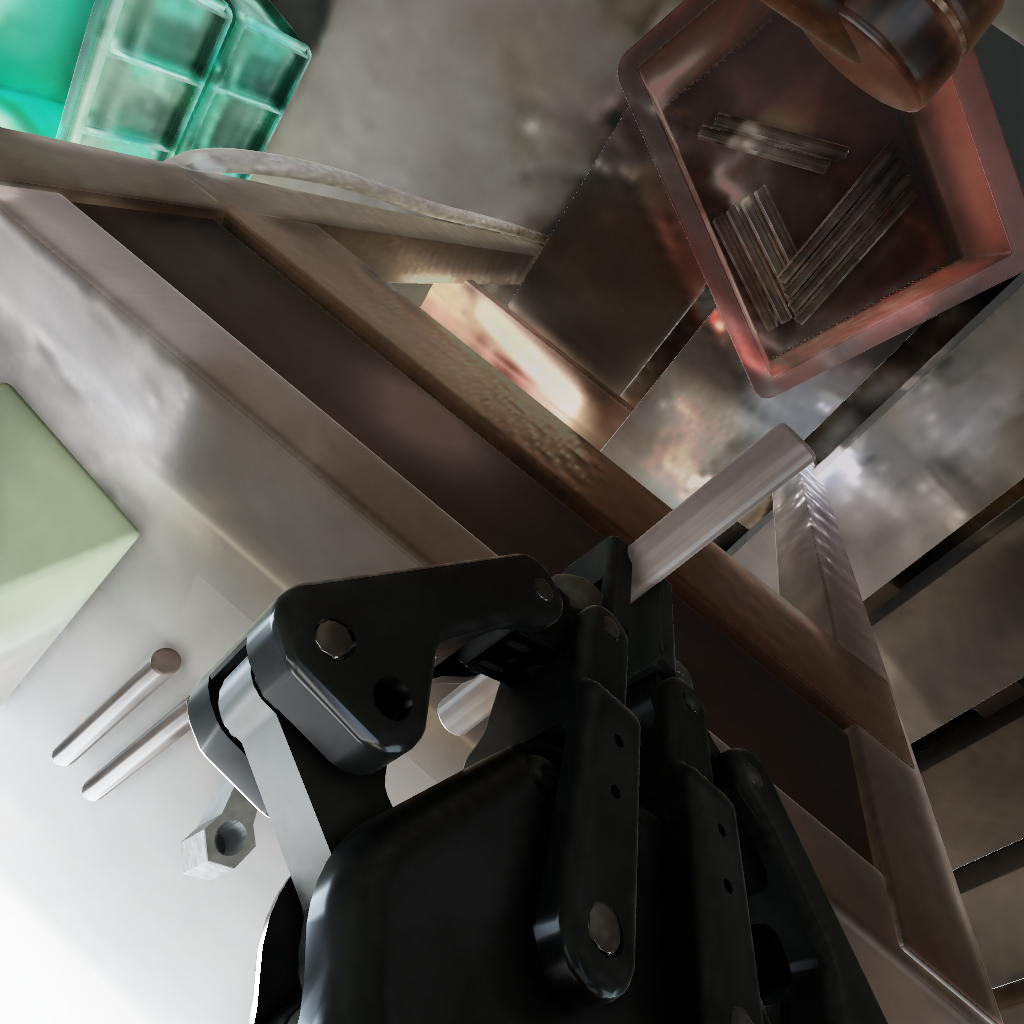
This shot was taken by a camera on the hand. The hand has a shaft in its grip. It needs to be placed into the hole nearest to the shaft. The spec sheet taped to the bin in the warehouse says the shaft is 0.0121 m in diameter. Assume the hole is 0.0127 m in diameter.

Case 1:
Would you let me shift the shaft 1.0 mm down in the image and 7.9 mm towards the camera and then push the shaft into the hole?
No. Swing the shaft's back end 8.9 deg down in the image and 8.0 deg towards the camera, pivoting on its leading end. Then make that move, and guide it straight in.
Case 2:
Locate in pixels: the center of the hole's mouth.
[231, 837]
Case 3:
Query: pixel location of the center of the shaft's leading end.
[451, 718]
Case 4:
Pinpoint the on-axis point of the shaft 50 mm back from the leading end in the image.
[570, 622]
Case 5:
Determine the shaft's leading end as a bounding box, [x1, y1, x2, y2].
[436, 700, 465, 736]
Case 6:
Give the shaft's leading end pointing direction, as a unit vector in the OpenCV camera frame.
[-0.70, 0.64, 0.32]
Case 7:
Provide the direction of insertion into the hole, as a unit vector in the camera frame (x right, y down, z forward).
[-0.71, 0.52, 0.49]
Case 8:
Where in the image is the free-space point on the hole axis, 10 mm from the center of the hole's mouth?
[243, 831]
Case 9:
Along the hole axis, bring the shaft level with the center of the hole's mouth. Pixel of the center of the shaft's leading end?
[248, 825]
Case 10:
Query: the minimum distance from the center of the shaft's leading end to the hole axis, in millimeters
8.0 mm
